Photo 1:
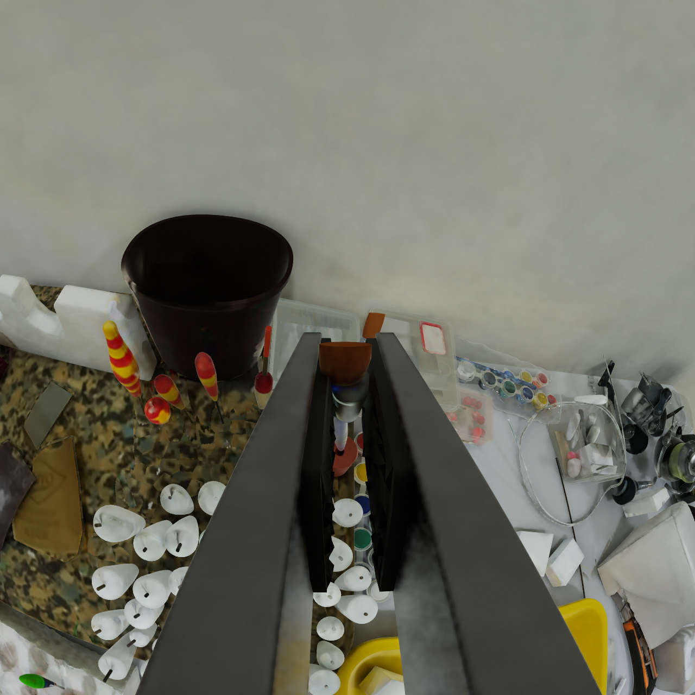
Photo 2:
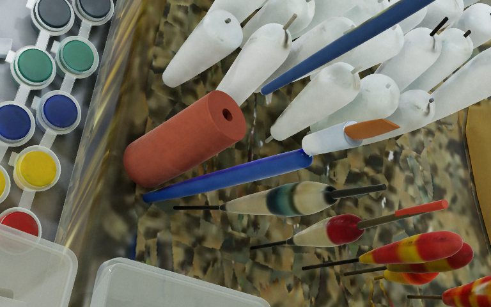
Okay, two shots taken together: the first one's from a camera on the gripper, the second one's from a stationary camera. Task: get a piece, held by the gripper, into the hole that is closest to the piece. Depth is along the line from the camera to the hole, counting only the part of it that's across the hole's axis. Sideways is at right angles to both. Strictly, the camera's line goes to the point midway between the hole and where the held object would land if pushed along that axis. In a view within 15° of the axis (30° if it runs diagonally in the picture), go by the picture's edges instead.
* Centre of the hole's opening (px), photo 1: x=339, y=451
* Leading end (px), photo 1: x=340, y=448
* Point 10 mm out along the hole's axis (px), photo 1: x=338, y=451
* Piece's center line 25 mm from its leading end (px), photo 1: x=340, y=443
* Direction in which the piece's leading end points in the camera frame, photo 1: [-0.02, 0.37, 0.93]
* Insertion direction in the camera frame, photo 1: [0.04, 0.29, 0.96]
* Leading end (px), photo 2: x=261, y=92
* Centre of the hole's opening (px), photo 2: x=227, y=114
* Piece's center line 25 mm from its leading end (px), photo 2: x=314, y=60
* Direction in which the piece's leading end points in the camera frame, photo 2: [-0.70, 0.38, 0.61]
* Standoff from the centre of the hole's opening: 19 mm
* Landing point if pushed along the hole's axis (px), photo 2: x=224, y=116
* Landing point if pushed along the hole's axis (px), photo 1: x=342, y=448
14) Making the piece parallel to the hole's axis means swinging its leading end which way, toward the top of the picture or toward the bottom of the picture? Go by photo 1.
Up
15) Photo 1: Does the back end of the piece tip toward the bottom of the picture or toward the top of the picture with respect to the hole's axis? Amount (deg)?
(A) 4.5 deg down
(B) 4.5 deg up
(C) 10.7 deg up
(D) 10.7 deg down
B
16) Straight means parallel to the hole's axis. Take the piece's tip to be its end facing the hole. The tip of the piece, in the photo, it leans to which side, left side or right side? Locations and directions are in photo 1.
left
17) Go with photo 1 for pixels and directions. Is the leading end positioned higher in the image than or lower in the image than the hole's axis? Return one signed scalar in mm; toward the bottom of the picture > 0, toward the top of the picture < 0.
-2
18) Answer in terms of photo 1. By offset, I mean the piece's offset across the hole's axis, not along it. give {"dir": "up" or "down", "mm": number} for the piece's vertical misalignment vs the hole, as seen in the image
{"dir": "up", "mm": 2}
